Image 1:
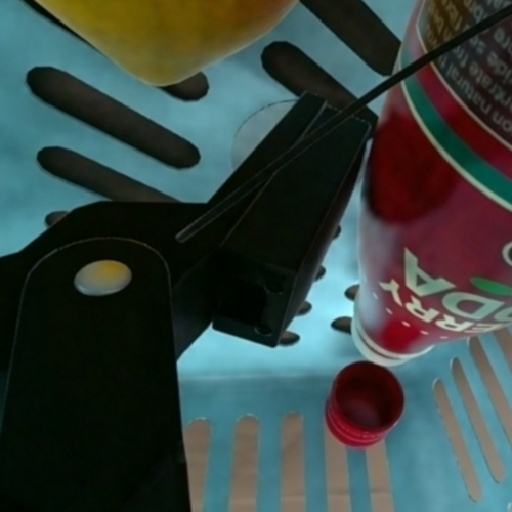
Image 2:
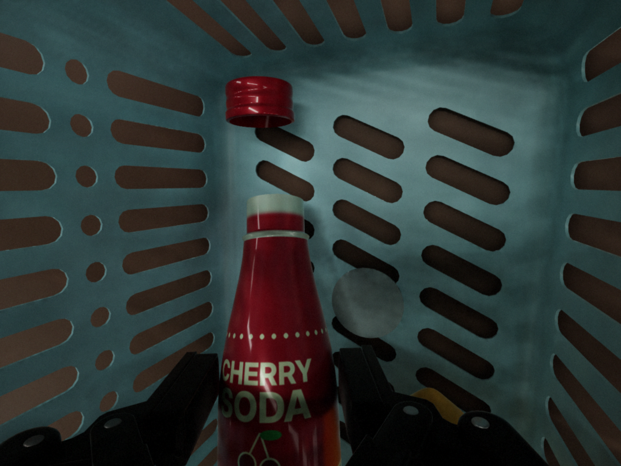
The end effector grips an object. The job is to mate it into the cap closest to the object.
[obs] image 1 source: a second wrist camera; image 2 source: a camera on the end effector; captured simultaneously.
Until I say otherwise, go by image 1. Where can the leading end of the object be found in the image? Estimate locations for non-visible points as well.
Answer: (388, 327)
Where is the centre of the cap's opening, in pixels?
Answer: (369, 394)
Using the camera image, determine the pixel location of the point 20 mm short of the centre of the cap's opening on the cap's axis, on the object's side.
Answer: (383, 368)
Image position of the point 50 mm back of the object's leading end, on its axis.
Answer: (429, 271)
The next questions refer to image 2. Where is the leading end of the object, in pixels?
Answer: (275, 202)
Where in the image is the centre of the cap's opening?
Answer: (260, 122)
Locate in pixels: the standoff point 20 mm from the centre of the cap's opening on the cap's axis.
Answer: (262, 164)
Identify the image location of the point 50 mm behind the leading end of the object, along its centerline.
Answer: (277, 303)
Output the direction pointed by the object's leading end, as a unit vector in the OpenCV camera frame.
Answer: [-0.04, -0.98, 0.18]
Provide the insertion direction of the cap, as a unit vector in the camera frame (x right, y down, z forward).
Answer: [-0.02, -0.99, -0.14]
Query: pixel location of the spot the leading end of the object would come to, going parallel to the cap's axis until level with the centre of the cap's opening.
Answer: (272, 123)
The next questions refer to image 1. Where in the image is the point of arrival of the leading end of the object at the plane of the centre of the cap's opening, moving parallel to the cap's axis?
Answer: (360, 380)
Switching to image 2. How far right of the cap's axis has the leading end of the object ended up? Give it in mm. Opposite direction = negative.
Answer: +5.5
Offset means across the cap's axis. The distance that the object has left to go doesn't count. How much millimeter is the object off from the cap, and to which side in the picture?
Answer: 5.5 mm to the right
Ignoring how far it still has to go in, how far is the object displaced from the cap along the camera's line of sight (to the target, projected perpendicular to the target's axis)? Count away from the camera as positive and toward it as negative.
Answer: +4.1 mm
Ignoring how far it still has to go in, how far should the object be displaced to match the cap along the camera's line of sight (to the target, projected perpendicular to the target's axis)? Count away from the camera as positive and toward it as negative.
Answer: -4.1 mm
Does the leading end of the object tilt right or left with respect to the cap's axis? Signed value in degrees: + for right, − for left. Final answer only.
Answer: +1
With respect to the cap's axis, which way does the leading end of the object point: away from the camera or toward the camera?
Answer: Away
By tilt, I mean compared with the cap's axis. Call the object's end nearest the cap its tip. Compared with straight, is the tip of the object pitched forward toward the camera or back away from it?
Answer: The tip is pitched back away from the camera.
